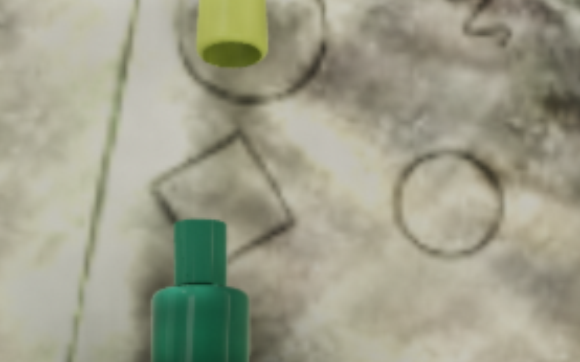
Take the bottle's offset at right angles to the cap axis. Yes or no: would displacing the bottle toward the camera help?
No
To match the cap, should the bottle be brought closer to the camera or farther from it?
Farther
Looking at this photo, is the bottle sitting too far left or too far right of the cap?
It's sitting too far left.
